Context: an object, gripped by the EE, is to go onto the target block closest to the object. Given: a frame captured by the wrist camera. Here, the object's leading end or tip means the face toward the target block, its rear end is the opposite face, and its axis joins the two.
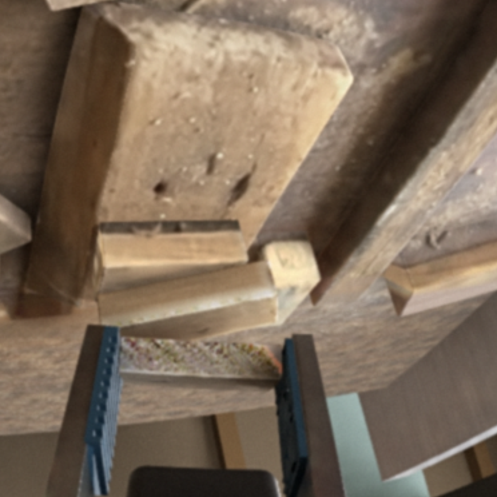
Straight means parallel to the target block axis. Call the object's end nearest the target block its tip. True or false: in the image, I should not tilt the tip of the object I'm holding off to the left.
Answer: False
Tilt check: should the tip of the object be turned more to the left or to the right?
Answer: left
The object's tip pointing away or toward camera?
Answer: toward
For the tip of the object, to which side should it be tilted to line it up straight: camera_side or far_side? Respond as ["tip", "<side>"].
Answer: ["tip", "far_side"]
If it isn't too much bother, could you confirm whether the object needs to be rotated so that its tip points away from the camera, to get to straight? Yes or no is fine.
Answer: Yes
